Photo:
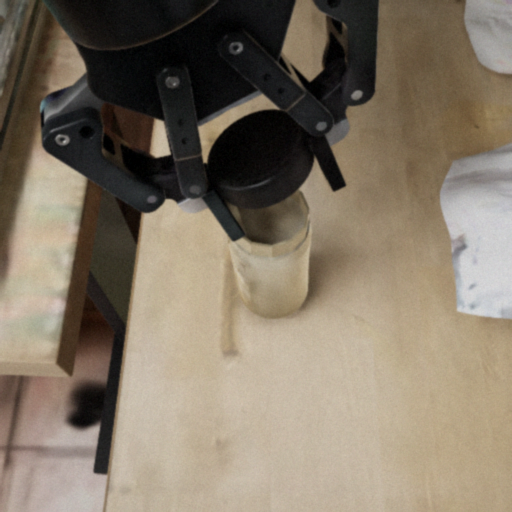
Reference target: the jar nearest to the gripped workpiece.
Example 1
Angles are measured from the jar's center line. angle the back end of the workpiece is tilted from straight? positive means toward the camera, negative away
-10.0°

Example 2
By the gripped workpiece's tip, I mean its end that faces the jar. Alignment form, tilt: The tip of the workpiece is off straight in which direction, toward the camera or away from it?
The tip is off straight by 10.0° toward the camera.

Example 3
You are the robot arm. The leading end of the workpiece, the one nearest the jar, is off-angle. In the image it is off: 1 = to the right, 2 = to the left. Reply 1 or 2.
1

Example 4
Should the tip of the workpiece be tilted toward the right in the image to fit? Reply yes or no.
no

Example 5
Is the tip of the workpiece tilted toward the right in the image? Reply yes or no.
yes
